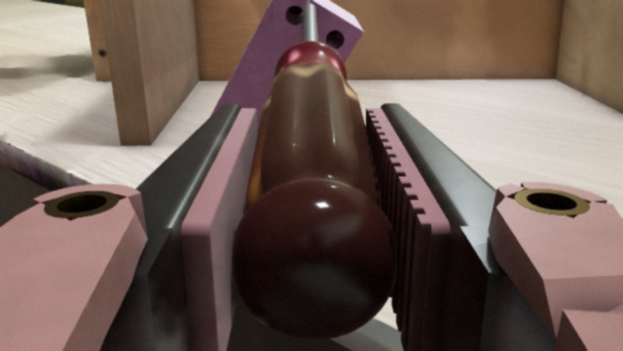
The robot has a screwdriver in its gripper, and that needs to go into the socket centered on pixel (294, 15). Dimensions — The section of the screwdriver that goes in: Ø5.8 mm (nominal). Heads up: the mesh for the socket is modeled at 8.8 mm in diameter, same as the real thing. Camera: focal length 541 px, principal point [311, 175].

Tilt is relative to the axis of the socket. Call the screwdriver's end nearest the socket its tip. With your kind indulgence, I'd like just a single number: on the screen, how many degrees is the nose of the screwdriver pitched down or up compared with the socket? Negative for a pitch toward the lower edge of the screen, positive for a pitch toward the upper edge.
+4°

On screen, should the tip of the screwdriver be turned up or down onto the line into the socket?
down

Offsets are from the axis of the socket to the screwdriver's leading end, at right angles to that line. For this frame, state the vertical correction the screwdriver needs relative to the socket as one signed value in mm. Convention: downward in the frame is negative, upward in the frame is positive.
-6 mm

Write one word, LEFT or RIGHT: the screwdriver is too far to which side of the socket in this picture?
RIGHT

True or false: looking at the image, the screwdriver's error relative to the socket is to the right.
True

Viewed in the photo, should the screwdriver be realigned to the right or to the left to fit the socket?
Left
